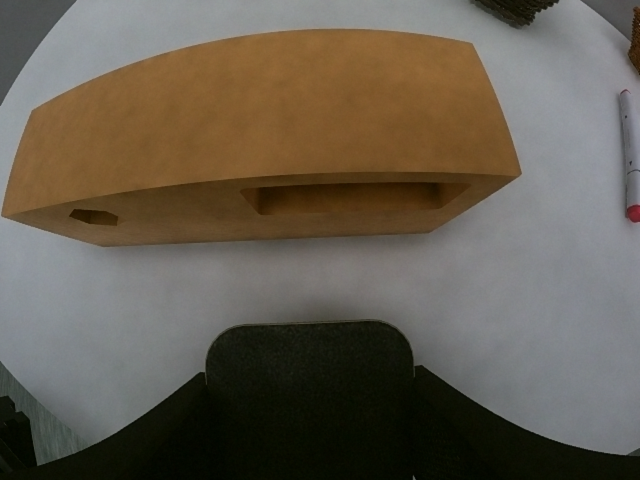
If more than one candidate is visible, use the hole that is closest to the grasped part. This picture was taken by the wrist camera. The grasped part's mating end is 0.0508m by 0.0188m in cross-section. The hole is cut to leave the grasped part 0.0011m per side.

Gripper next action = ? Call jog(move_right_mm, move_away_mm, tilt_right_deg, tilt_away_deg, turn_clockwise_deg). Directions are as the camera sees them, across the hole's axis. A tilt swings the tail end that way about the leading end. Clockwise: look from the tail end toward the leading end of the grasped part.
jog(14.0, -8.8, -1, 4, -2)
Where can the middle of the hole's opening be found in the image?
[357, 199]
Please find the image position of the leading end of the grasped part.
[307, 321]
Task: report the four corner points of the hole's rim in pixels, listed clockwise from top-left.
[237, 189], [474, 183], [440, 209], [258, 215]
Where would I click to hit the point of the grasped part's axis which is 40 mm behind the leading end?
[315, 458]
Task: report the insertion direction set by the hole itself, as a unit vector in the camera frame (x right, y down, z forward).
[-0.04, -0.98, 0.19]
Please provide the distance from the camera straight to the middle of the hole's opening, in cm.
6.9 cm
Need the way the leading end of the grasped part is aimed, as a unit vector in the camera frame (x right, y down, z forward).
[-0.05, -0.96, 0.26]
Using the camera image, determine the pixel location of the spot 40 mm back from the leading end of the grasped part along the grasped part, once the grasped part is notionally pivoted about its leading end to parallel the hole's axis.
[313, 453]
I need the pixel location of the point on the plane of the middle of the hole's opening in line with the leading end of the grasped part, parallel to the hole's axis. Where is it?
[303, 212]
